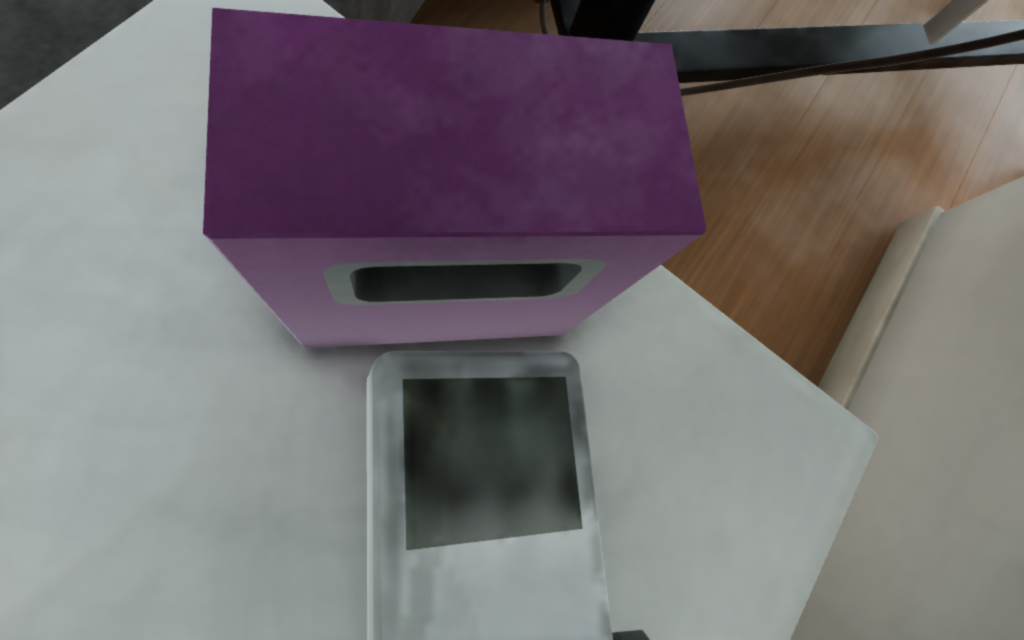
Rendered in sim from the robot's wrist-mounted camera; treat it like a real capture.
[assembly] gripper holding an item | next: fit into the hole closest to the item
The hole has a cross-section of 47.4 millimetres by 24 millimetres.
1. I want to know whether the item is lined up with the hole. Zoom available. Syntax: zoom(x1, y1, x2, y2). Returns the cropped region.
zoom(180, 30, 790, 640)
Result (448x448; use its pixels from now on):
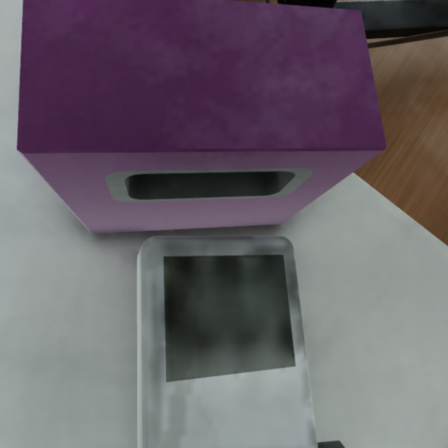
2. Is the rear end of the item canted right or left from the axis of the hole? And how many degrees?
Left, 0.9°
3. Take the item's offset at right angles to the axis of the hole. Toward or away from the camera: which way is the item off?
Toward the camera
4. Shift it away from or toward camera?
Away
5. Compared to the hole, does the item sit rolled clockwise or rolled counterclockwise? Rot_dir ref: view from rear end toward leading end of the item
Clockwise
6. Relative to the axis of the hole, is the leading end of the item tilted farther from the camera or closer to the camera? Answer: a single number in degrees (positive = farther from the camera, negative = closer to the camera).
3.6
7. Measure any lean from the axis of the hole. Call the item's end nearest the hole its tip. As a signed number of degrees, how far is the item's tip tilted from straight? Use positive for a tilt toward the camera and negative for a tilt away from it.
-3.6°
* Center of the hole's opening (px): x=210, y=186
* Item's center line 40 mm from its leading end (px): x=225, y=396
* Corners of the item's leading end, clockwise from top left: x=145, y=233, x=292, y=233, x=269, y=246, x=139, y=247
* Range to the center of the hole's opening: 11.5 cm
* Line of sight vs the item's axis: 77.1°
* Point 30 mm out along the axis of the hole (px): x=218, y=289
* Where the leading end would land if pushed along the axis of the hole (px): x=211, y=184
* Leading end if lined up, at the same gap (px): x=214, y=241
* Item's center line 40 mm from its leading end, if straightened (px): x=227, y=394
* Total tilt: 3.8°
